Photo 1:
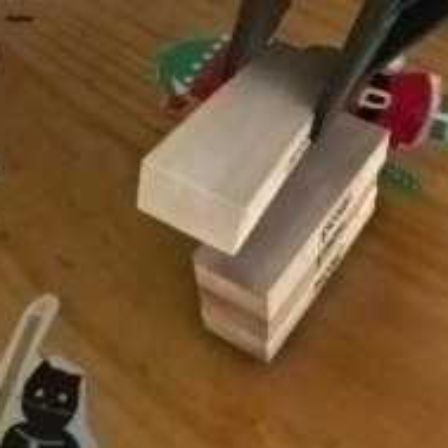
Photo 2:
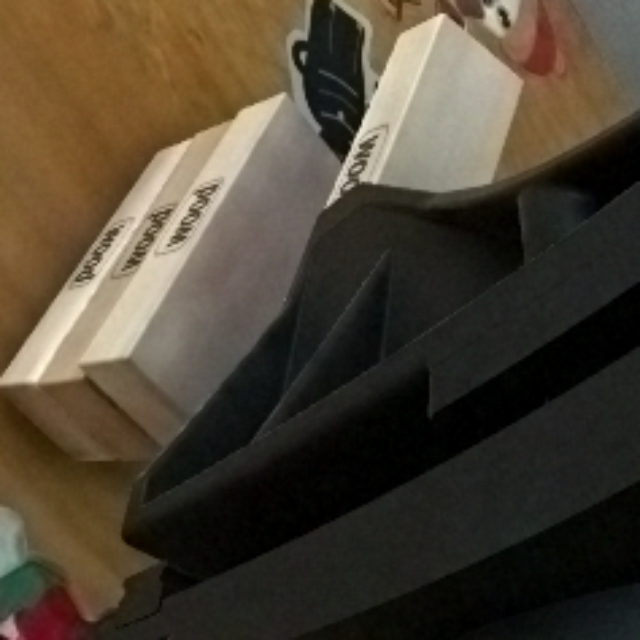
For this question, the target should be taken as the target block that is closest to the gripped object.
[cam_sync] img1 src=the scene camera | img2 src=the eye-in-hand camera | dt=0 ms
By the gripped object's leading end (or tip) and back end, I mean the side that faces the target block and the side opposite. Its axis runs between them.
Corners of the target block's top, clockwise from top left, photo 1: [326, 102], [393, 128], [268, 298], [188, 254]
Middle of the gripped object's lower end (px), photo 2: [382, 215]
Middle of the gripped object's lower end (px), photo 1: [250, 148]
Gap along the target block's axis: 21 mm
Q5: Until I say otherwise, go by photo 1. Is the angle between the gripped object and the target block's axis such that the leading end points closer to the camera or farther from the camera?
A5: Closer
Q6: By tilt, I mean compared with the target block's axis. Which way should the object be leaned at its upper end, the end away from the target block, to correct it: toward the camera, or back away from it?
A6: Toward the camera
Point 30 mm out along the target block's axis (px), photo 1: [304, 108]
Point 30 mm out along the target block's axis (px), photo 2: [375, 217]
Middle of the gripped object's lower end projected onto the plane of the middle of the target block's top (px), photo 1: [253, 201]
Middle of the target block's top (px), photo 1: [301, 185]
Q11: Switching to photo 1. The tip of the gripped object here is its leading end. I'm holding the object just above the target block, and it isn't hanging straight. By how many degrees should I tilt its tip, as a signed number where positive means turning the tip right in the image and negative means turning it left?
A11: 14°
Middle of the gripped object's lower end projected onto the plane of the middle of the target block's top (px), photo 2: [302, 238]
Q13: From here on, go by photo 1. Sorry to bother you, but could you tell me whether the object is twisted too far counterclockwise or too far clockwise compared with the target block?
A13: Counterclockwise
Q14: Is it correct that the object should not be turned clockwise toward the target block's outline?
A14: No
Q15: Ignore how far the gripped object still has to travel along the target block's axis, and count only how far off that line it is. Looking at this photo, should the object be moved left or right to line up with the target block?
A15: It should be moved right.
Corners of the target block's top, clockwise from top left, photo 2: [285, 87], [352, 171], [217, 448], [122, 357]
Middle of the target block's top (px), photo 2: [254, 252]
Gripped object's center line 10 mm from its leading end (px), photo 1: [259, 118]
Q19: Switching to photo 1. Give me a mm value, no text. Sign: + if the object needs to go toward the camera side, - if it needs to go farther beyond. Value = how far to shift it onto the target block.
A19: -6
